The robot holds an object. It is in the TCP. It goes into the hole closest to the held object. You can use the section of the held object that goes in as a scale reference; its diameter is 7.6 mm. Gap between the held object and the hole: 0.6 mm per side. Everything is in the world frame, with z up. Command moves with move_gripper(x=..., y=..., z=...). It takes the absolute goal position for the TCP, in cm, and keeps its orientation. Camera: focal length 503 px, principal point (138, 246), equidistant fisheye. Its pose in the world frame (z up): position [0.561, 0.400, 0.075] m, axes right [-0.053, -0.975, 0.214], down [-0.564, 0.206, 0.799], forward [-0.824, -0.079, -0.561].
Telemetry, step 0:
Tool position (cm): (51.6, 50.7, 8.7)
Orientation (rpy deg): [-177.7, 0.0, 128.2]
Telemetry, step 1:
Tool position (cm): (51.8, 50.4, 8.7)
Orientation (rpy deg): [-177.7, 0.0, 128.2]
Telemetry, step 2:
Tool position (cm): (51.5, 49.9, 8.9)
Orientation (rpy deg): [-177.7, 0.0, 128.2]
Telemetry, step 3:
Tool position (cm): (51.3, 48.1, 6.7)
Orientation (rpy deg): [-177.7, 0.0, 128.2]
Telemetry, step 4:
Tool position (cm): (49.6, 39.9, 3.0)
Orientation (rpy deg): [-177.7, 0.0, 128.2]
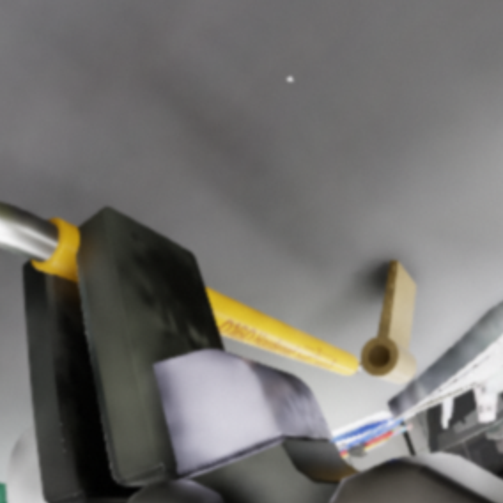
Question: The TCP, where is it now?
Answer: (49.6, 39.9, 3.0)

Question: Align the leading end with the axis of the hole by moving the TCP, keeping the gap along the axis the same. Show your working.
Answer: Now at (49.6, 39.9, 3.0)
Move by (0.5, -0.6, -0.2)
x: 49.6 + 0.5 = 50.1
y: 39.9 - 0.6 = 39.3
z: 3.0 - 0.2 = 2.8
Answer: move_gripper(x=50.1, y=39.3, z=2.8)

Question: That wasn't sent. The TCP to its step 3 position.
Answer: move_gripper(x=51.3, y=48.1, z=6.7)
